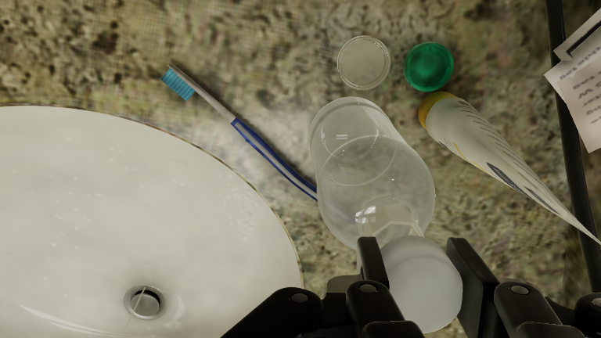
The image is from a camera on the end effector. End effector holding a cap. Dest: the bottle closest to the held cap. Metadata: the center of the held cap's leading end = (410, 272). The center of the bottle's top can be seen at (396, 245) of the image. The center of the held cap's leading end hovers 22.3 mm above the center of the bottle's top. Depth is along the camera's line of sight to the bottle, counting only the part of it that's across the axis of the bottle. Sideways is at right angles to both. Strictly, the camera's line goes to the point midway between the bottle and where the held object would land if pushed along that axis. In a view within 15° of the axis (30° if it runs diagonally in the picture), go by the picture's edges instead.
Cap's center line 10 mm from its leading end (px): (416, 284)
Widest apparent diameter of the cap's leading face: 80 px
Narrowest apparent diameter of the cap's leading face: 73 px
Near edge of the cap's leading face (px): (395, 237)
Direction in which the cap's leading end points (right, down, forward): [0.04, -0.18, 0.98]
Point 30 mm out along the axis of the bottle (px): (415, 289)
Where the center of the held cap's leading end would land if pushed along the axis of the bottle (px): (396, 241)
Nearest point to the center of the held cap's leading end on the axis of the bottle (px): (410, 276)
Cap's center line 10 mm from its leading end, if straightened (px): (417, 289)
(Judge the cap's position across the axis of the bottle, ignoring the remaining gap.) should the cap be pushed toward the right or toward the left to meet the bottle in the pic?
toward the left
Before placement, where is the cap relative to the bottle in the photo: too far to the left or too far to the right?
It's too far to the right.
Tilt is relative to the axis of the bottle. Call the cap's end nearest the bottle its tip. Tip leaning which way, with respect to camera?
Away from the camera.
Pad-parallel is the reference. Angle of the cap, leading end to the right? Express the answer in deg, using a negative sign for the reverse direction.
-1
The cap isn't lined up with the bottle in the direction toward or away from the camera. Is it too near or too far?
Too near
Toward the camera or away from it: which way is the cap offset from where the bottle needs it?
Toward
